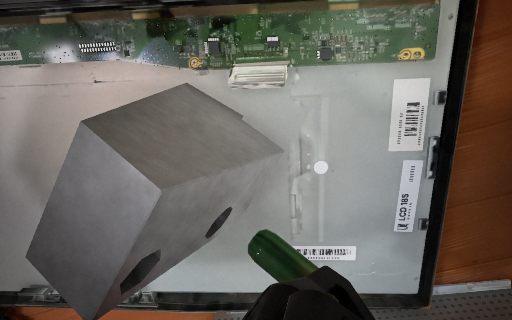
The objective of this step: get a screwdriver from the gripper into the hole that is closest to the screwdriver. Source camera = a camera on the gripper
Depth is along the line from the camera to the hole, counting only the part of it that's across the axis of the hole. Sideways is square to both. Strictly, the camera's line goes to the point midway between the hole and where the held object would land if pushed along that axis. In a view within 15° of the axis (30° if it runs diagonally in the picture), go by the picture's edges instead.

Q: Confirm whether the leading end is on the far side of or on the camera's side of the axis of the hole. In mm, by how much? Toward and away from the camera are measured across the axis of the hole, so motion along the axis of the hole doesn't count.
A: Can't tell exactly from this view: probably between 5.0 mm to the camera's side and 7.0 mm to the far side. A closer look or another angle would help.
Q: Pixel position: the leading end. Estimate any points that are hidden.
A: (252, 237)
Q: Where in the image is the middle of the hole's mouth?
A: (219, 222)
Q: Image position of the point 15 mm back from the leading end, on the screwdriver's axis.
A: (276, 256)
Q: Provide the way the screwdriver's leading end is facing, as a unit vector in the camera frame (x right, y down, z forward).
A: [-0.78, -0.59, 0.21]
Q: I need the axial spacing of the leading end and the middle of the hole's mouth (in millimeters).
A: 19.0
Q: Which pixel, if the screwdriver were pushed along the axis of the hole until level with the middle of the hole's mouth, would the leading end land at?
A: (224, 214)
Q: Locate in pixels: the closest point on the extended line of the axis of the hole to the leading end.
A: (246, 246)
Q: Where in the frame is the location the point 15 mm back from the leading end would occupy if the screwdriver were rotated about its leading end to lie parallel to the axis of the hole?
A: (276, 256)
